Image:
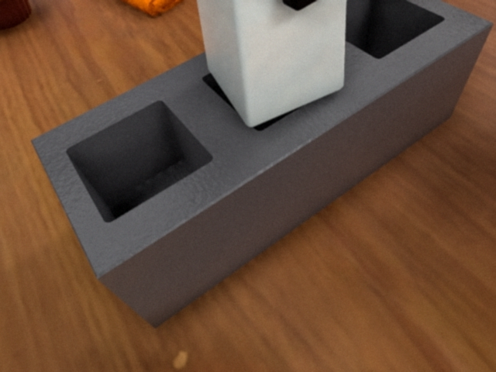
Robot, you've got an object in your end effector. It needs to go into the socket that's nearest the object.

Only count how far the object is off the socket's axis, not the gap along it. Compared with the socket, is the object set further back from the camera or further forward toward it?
Further forward

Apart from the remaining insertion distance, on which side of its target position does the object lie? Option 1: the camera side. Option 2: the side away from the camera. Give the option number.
1

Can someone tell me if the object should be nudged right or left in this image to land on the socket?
It should be nudged left.

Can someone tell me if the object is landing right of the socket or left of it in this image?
It's landing right of it.

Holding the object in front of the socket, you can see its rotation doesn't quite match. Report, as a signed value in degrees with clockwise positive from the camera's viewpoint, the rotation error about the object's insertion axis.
+10.2 degrees
